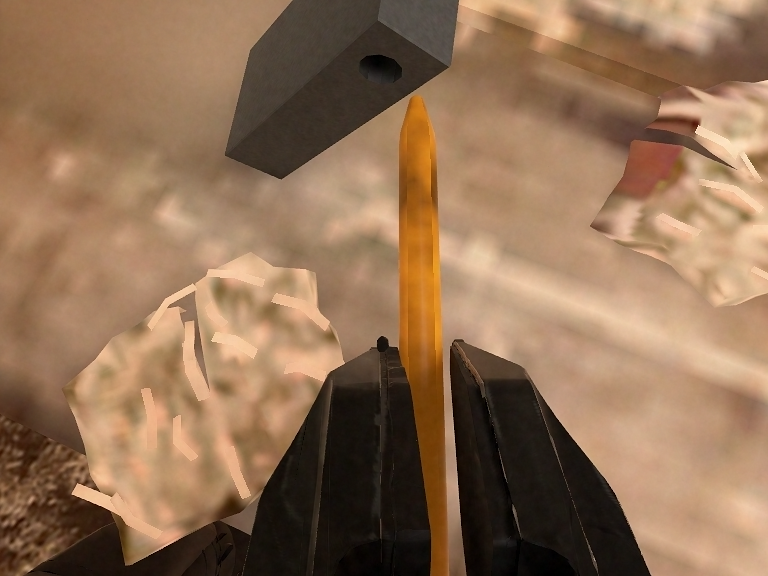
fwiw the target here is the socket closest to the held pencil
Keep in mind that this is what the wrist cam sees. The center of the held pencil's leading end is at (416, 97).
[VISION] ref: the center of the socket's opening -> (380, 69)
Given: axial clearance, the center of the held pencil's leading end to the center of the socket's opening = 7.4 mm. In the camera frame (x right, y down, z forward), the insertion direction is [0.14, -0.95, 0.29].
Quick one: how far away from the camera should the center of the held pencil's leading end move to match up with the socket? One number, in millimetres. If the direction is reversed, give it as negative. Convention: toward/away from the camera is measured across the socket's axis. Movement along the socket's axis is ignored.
2.8
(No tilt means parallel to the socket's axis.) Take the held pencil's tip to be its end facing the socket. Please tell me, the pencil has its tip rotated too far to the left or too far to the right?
Too far to the left.
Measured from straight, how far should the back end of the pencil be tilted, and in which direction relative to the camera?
4°, away from the camera
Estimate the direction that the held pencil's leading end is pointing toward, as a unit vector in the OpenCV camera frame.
[0.01, -0.94, 0.34]
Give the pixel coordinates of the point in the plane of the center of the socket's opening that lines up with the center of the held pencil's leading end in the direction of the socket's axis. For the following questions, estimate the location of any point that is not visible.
(420, 68)
